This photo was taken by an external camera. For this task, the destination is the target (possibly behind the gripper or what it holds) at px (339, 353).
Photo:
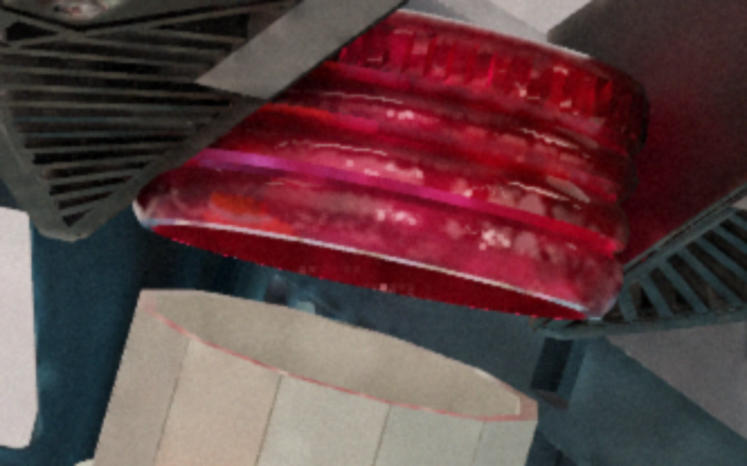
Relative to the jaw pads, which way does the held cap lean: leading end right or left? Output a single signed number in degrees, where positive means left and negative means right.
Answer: 0
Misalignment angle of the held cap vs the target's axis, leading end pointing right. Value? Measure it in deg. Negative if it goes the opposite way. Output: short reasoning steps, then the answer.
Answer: Leading end at [369, 275]
10 mm back along its center line: [395, 149]
If it were straight, that would be at [404, 153]
The difference has a component of 9.9 px left
At about 12.87 px/mm, that's 9.9 / 12.87 = 0.8 mm
Its top leans asin(0.8 / 10) = 5° that way, so its leading end points right
Answer: +5
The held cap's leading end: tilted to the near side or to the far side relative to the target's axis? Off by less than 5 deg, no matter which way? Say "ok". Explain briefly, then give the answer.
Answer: If it were straight, the held cap would be seen about 81° from end-on
It's seen about 93° from end-on
Its top leans 93 - 81 = 12° to the far side, so its leading end points to the near side
Answer: near side
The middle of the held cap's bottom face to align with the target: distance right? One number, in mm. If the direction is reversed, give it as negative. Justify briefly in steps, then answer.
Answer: Leading end at [369, 275], target at [339, 353]
Gap along the axis ≈ 6.6 mm
Pushed straight on, it lands at [345, 355]
Its miss has a component of 6.9 px right
Scale that way ≈ 12.84 px/mm
Offset = 6.9 / 12.84 = 0.5 mm
Answer: -0.5
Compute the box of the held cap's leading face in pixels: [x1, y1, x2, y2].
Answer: [129, 223, 607, 326]
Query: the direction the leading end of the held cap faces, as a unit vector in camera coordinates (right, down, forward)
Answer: [-0.20, 0.98, -0.04]
